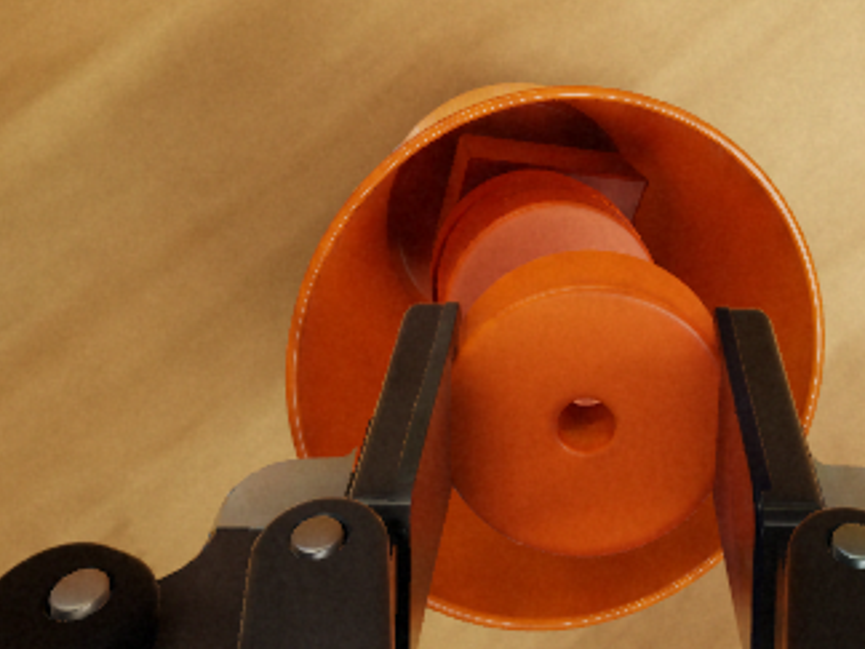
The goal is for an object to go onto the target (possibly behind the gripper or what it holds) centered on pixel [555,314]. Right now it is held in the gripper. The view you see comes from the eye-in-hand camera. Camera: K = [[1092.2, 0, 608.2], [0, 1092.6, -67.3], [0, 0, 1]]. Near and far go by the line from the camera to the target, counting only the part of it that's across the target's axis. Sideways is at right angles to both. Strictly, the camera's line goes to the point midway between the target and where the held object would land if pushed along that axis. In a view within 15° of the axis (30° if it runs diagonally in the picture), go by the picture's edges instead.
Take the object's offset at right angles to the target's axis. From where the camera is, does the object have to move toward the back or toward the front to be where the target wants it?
back

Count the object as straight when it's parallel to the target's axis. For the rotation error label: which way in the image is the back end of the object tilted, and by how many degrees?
Left, 12°

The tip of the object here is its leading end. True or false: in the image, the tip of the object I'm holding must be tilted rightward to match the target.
False

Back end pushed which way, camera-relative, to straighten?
Toward the camera.

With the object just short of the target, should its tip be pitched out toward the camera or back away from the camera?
Back away from the camera

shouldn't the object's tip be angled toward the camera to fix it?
no
